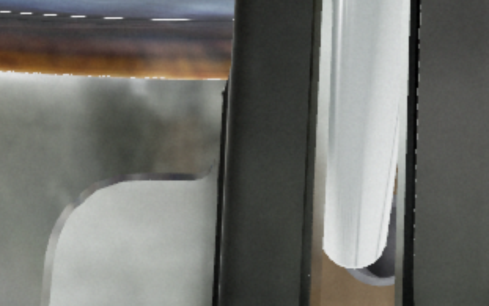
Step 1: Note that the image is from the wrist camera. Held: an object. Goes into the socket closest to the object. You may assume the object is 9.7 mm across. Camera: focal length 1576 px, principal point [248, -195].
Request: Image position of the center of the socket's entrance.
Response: [379, 238]

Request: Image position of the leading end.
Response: [353, 234]

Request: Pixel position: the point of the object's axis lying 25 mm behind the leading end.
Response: [355, 193]

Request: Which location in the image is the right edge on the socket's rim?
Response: [418, 238]

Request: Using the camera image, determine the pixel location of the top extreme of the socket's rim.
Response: [379, 199]

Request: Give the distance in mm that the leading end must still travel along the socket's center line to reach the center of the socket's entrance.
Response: Unclear from nearly end-on: roughly 3 to 29 mm. A side view would help.

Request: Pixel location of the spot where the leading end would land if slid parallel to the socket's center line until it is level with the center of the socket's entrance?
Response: [361, 237]

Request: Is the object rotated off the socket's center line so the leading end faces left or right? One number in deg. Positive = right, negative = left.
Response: -9

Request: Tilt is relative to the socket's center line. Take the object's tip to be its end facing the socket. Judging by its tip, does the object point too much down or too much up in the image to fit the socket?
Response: down

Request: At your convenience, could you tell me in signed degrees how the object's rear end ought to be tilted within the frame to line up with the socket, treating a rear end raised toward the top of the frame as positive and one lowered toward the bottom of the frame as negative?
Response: -9°
